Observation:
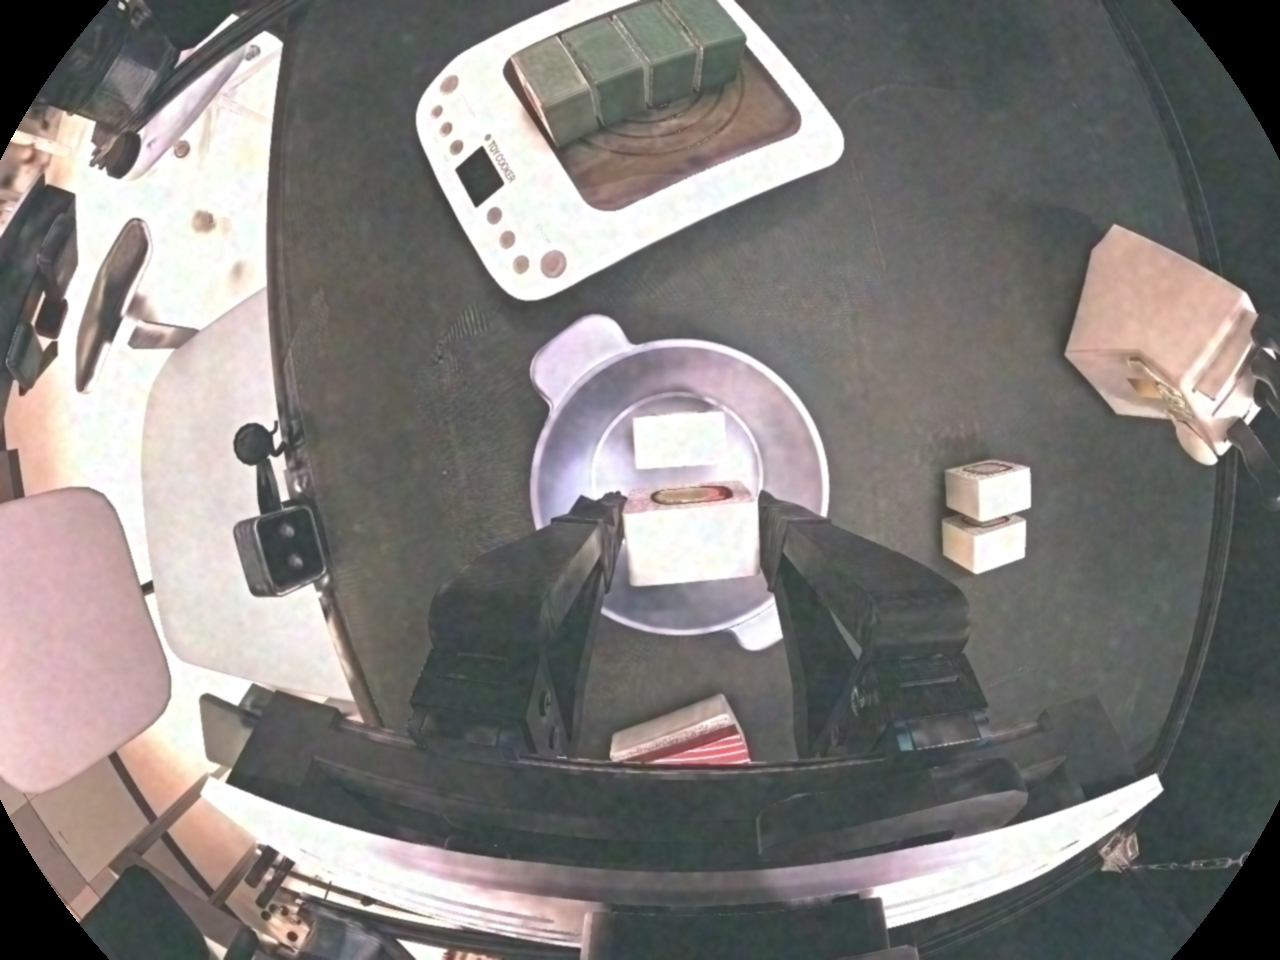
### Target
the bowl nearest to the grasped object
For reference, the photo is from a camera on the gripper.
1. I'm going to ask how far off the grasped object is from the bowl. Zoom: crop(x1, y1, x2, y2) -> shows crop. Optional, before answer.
crop(390, 310, 850, 770)
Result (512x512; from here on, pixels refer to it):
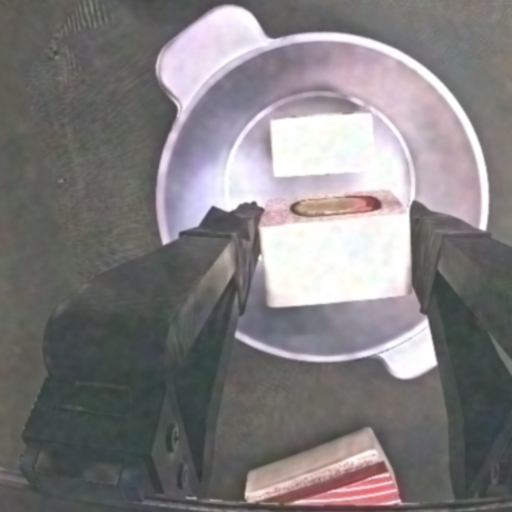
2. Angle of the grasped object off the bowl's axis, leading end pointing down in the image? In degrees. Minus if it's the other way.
0
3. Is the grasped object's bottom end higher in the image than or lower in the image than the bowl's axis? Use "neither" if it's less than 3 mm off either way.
neither
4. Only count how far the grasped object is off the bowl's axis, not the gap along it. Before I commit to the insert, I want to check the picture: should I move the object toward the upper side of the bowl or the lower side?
Move it toward the upper side in the picture.
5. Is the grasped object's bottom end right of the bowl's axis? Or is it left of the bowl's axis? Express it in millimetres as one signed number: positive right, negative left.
0.3
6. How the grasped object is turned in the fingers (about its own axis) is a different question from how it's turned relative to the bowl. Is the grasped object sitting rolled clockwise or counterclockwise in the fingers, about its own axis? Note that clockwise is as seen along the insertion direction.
Counterclockwise
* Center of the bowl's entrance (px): (326, 207)
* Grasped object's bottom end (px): (331, 227)
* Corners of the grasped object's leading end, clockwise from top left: (268, 199), (388, 188), (392, 254), (274, 265)
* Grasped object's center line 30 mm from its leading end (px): (338, 254)
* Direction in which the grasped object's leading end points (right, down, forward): [0.03, -0.16, 0.99]
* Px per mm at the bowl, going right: 2.9
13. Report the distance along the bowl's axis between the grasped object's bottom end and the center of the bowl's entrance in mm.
Unclear from nearly end-on: roughly 14 to 34 mm. A look from the side would help.
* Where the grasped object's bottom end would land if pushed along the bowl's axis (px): (327, 213)
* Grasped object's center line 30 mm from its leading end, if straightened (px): (338, 254)
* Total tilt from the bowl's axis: 0°
